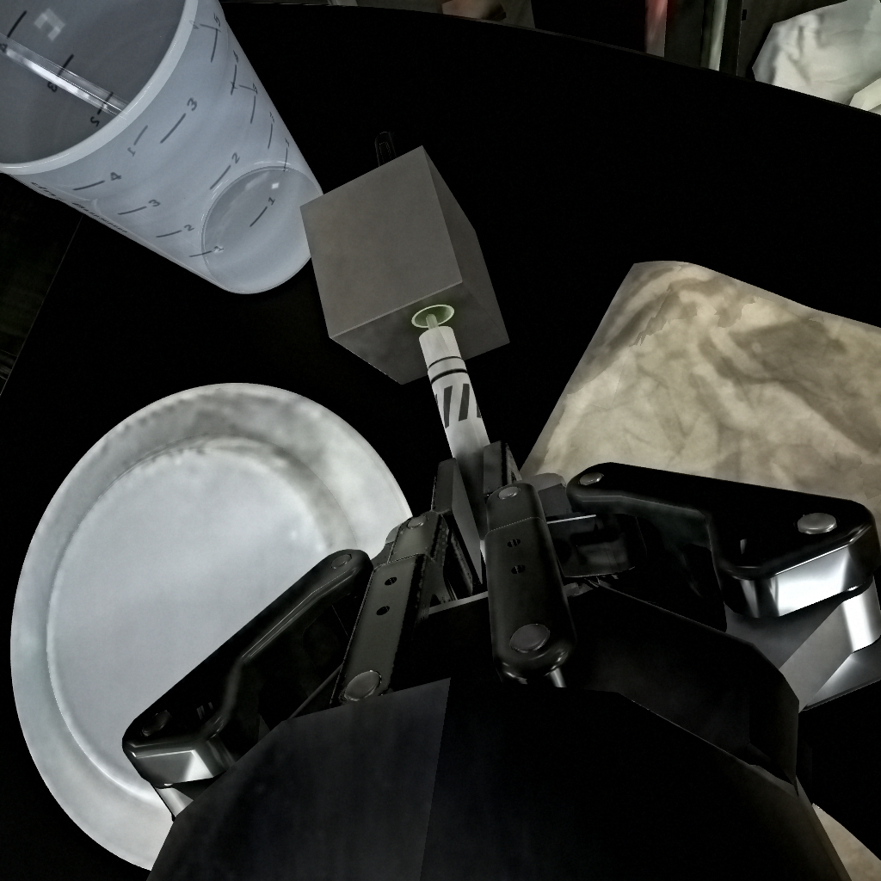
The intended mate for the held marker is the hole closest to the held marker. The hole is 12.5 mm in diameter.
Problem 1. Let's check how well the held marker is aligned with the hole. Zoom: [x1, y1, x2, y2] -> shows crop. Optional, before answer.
[340, 240, 540, 440]
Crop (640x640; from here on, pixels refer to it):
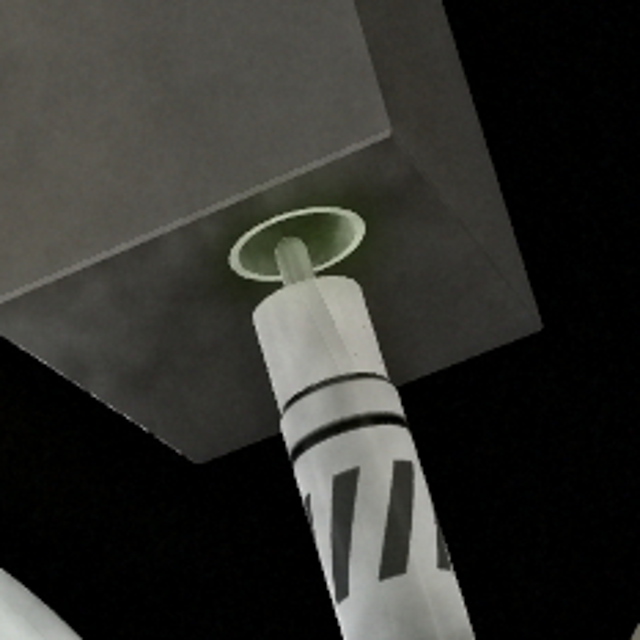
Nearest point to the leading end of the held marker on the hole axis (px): (302, 263)
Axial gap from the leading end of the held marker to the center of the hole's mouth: 0.2 cm
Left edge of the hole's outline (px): (238, 261)
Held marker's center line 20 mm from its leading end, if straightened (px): (337, 420)

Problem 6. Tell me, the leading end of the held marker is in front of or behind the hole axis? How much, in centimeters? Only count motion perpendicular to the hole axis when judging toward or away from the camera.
0.6 cm in front

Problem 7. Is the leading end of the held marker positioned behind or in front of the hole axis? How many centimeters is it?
0.6 cm in front
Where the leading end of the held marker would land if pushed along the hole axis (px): (281, 219)
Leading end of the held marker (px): (286, 238)

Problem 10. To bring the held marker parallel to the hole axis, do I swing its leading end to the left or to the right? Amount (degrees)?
1.4 degrees right
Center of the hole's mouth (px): (297, 244)
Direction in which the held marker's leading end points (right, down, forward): [-0.27, -0.93, 0.26]
